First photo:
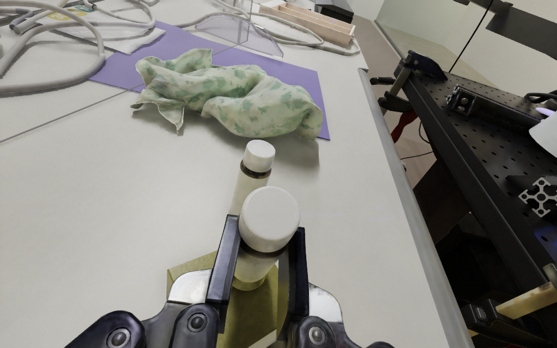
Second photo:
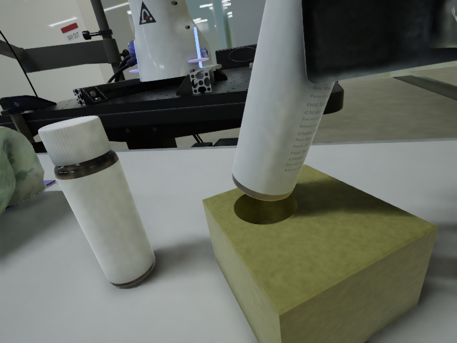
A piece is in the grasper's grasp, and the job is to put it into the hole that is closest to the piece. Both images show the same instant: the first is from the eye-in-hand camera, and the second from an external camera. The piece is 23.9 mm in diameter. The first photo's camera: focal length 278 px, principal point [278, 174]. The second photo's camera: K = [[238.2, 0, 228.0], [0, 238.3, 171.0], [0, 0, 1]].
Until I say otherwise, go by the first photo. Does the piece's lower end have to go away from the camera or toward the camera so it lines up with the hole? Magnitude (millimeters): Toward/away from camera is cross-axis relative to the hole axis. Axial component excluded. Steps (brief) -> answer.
The first photo: lower end at [249, 261], hole at [245, 270]
The second photo: lower end at [261, 183], hole at [264, 204]
Let g be the gap along the axis, d the offset away from the first photo's camera, and s the offset to the right in the first photo
s ≈ 0.2 mm
In the first photo it looks 5.3 mm out along the axis: 0.51 g + 0.86 d = 5.3
In the second photo it looks 8.2 mm out along the axis: 0.83 g + 0.2 d + 0.52 s = 8.2
Solving: g = 9.6 mm, d = 0.4 mm
=> 0.4 mm toward

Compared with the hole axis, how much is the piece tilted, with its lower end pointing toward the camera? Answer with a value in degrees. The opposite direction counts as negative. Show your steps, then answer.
Lower end at [249, 261]
50 mm back along its center line: [261, 235]
If it were straight, that would be at [271, 205]
The difference has a component of 27.4 px toward the camera
At about 1.69 px/mm, that's 27.4 / 1.69 = 16.2 mm
Its rear end leans asin(16.2 / 50) = 19° that way, so its lower end points away from the camera
=> -19

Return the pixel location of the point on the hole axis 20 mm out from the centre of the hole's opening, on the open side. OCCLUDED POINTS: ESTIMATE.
[252, 252]

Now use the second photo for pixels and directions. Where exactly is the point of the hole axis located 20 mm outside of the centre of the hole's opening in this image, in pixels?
[260, 158]

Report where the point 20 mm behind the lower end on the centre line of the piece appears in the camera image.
[275, 135]

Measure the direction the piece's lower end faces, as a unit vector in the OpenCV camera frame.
[-0.16, 0.83, 0.53]

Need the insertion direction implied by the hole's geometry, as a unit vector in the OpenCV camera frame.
[0.15, 0.90, 0.42]

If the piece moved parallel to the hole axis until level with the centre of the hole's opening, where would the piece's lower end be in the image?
[263, 204]

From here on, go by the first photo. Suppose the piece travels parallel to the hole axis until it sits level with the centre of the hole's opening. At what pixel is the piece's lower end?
[246, 270]

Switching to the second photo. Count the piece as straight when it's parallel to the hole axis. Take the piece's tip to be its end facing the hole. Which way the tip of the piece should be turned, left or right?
It should be turned to the right.

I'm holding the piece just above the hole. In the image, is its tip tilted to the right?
No
